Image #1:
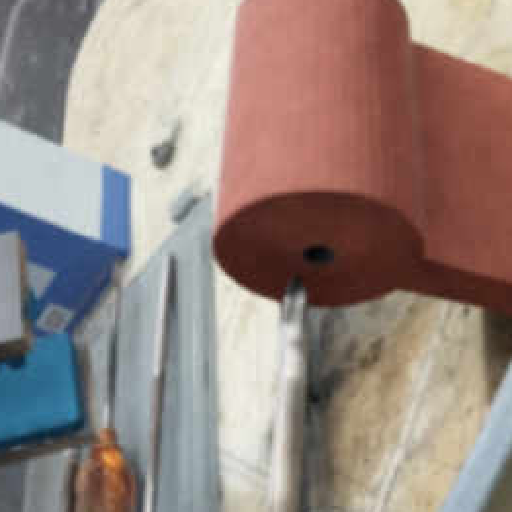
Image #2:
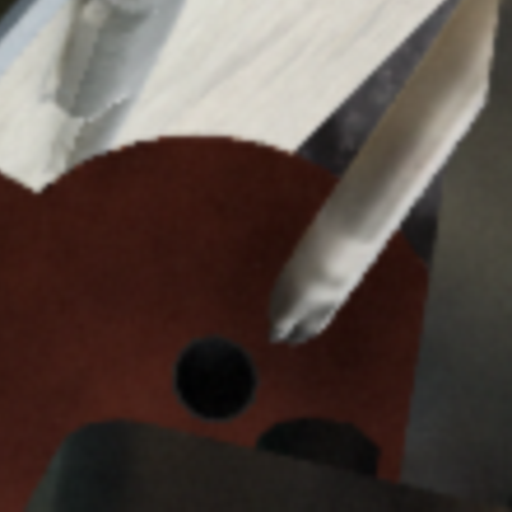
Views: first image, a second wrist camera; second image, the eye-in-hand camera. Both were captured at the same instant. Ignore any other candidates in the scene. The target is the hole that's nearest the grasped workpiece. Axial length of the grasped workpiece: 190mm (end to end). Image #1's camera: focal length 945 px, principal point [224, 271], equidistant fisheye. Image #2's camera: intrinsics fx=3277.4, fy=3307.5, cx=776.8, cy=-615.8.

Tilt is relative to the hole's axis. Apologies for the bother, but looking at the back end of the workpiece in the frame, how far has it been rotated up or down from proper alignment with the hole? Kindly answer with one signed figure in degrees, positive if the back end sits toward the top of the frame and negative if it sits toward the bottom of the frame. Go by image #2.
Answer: +4°
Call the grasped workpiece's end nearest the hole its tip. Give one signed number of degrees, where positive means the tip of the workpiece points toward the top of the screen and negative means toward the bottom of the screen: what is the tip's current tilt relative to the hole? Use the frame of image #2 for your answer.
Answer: -4
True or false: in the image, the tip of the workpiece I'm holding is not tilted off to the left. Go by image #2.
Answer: False
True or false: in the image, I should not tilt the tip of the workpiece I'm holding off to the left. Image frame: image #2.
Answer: True
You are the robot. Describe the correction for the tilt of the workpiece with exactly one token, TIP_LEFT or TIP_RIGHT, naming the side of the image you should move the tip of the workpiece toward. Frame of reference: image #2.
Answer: TIP_RIGHT
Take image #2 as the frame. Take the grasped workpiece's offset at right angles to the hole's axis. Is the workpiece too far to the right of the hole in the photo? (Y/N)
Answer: Y
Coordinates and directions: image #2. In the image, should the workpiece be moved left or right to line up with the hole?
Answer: Left
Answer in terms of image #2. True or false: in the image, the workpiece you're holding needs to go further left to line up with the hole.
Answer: True
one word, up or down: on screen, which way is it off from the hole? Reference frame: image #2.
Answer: up
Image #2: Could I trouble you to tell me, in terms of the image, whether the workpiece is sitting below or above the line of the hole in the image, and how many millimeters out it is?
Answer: Above, 2.9 mm
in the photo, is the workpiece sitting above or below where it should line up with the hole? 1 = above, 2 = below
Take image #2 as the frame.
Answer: 1
